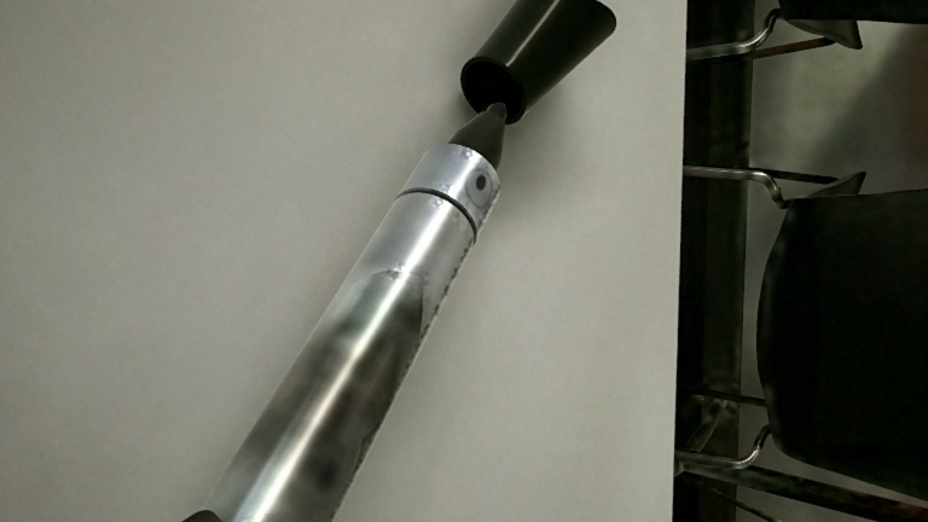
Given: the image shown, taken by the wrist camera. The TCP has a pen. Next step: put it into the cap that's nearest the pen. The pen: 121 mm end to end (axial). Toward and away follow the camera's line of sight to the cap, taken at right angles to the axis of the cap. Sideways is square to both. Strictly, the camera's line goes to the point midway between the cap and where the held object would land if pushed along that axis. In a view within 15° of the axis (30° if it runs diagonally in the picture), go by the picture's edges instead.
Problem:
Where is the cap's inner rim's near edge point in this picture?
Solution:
(510, 73)
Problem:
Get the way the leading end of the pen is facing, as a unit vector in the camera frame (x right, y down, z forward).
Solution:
[0.35, -0.69, 0.63]
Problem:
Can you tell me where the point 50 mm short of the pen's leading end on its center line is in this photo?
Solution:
(401, 281)
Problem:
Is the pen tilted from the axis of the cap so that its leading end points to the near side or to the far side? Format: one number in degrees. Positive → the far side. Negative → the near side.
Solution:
+8
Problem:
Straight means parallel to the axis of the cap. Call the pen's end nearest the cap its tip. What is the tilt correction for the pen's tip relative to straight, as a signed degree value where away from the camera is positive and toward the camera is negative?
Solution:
-8°
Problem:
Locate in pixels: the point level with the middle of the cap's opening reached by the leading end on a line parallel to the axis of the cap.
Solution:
(505, 101)
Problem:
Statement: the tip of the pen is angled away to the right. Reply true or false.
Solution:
false
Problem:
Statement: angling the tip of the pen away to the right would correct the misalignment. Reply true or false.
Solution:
true
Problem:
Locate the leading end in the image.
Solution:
(501, 104)
